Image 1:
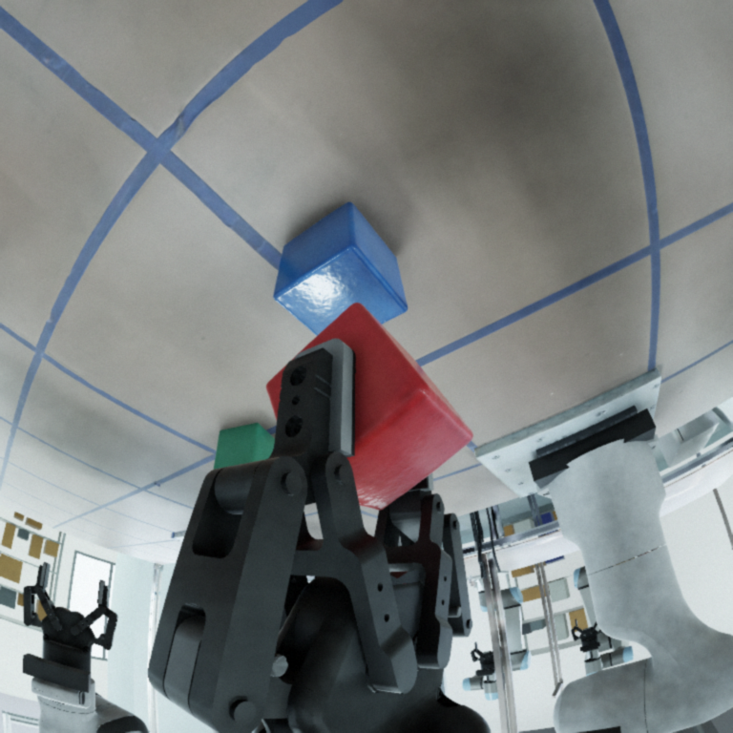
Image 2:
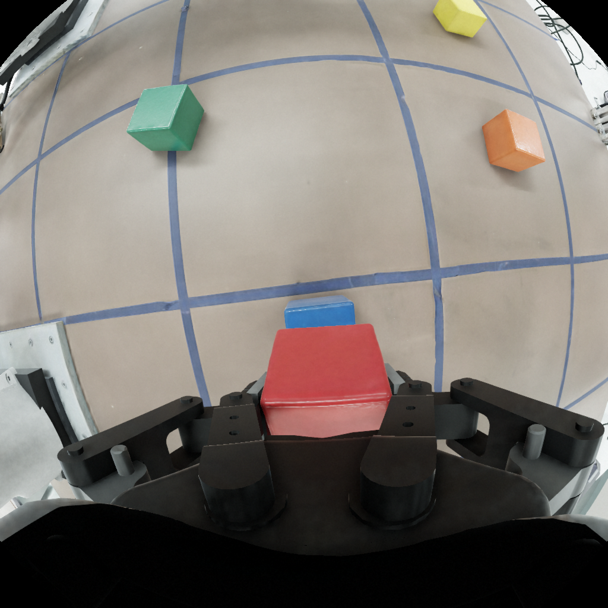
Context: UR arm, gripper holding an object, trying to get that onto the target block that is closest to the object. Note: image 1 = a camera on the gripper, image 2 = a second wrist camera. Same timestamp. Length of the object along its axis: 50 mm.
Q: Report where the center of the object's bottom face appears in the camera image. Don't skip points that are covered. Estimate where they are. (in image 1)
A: (343, 370)
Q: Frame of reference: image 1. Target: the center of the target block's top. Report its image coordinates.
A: (342, 305)
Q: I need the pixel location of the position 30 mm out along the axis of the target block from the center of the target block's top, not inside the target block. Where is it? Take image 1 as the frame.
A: (343, 349)
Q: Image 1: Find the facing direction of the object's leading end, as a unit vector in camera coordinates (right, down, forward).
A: [-0.41, -0.61, 0.67]
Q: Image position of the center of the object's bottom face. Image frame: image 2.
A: (327, 360)
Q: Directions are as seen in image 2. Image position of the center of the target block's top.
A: (322, 341)
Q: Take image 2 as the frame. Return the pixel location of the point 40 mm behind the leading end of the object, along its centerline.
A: (328, 419)
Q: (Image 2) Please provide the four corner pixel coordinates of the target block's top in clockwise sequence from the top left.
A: (283, 310), (353, 302), (358, 368), (292, 376)
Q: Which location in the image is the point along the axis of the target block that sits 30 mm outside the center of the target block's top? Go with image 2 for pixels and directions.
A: (325, 354)
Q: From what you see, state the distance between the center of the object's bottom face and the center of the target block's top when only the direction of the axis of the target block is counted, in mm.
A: 41 mm
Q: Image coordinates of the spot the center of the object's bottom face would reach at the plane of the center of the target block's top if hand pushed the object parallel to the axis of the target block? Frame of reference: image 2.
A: (322, 340)
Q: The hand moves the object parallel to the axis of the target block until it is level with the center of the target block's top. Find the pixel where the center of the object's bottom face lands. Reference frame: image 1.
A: (342, 305)
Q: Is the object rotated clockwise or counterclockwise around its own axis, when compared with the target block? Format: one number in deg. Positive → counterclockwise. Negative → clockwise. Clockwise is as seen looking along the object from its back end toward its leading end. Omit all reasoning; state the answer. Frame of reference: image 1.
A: -1.2
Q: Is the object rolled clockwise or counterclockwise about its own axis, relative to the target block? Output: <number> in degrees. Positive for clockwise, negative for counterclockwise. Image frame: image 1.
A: +1.2
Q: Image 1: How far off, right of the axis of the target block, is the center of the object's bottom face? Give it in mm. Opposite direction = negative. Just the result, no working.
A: 0
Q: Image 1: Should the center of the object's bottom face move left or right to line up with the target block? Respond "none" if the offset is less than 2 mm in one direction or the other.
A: none
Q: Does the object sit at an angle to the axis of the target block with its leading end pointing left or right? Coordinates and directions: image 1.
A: left
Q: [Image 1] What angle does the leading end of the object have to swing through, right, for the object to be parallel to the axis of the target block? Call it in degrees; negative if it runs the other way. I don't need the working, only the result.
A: +20.4
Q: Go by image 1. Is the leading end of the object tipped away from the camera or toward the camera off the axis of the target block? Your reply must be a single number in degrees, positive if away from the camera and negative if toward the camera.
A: +8.3
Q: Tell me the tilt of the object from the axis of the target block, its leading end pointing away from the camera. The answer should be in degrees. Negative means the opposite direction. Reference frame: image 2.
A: -20.5
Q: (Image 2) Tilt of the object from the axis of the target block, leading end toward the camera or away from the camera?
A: toward
